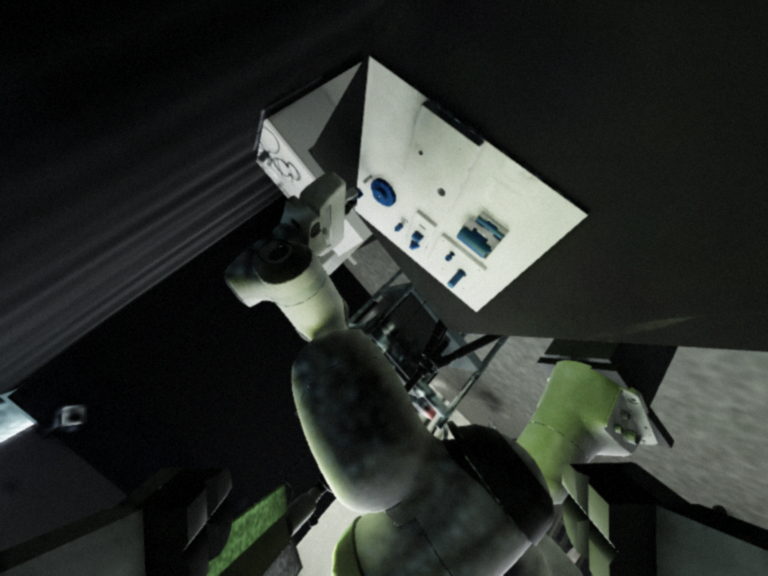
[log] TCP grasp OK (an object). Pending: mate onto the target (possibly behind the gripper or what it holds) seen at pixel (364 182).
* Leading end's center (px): (359, 191)
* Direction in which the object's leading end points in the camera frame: [0.65, -0.66, 0.37]
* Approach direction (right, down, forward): [0.66, -0.65, 0.38]
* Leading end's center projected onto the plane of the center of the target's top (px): (365, 186)
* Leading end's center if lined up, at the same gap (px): (357, 187)

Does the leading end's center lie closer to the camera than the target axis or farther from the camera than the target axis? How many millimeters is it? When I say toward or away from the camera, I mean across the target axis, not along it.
Can't tell exactly from this view: somewhere between 9.0 mm closer and 8.0 mm farther. A closer look or another angle would help.

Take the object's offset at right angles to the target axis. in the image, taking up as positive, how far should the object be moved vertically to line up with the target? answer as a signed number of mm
+8.5 mm

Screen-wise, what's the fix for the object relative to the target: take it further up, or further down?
Take it further up on the screen.

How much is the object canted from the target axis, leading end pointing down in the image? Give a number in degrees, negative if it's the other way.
0
